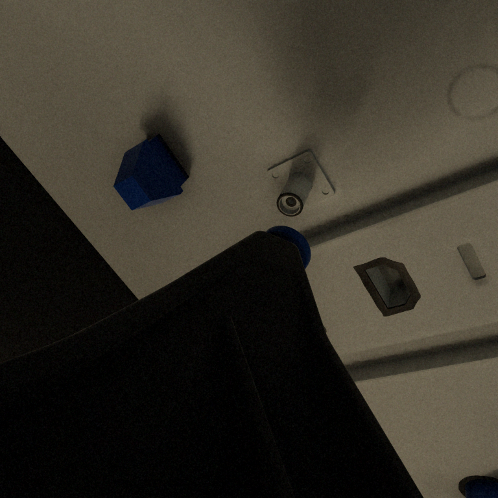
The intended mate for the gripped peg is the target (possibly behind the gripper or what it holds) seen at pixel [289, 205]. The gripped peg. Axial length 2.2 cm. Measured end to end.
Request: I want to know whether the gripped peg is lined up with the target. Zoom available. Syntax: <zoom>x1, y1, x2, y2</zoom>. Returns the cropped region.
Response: <zoom>250, 170, 360, 280</zoom>
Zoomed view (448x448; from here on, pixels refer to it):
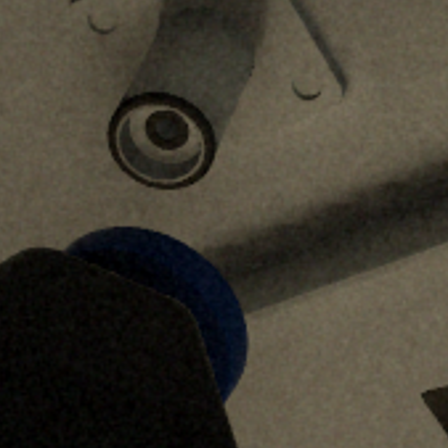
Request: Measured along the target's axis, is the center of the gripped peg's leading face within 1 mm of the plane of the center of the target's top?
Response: no
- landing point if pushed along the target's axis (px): (215, 160)
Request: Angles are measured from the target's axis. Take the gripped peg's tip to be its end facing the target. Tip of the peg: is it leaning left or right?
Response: Right.
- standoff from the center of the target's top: 21.9 mm
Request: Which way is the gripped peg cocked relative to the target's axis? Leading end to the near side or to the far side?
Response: far side
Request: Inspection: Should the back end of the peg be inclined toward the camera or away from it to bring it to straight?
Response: The back end should be inclined 3° away from the camera.
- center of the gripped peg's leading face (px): (145, 323)
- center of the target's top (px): (159, 144)
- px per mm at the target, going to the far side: 11.2
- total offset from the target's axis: 4.4 mm
